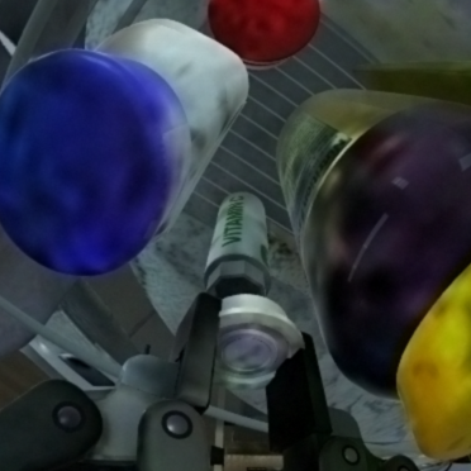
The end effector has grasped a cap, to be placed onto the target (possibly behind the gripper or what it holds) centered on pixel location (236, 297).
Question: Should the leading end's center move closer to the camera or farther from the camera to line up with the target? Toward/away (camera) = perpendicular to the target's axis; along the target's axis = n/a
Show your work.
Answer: Leading end at [245, 328], target at [236, 297]
Gap along the axis ≈ 19.2 mm
Pushed straight on, it lands at [245, 292]
Its miss has a component of 6.0 px closer to the camera
Scale that way ≈ 2.02 px/mm
Offset = 6.0 / 2.02 = 3.0 mm
Final answer: farther

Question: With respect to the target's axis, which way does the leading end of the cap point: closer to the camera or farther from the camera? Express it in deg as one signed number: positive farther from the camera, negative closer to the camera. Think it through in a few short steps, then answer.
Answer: If it were straight, the cap would be seen about 45° from end-on
It's seen about 41° from end-on
Its back end leans 45 - 41 = 4° closer to the camera, so its leading end points farther from the camera
Final answer: 4

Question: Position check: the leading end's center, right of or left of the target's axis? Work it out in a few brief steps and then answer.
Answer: Leading end at [245, 328], target at [236, 297]
Gap along the axis ≈ 19.2 mm
Pushed straight on, it lands at [245, 292]
Its miss has a component of 9.3 px right
Scale that way ≈ 2.62 px/mm
Offset = 9.3 / 2.62 = 3.5 mm
Final answer: right

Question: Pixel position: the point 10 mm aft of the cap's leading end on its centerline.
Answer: [246, 349]

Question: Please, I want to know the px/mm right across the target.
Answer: 2.6

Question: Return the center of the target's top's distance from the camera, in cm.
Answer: 11.9 cm

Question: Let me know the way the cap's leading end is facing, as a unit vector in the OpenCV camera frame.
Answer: [-0.09, -0.39, 0.91]

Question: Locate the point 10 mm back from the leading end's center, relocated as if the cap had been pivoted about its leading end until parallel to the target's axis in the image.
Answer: [245, 350]
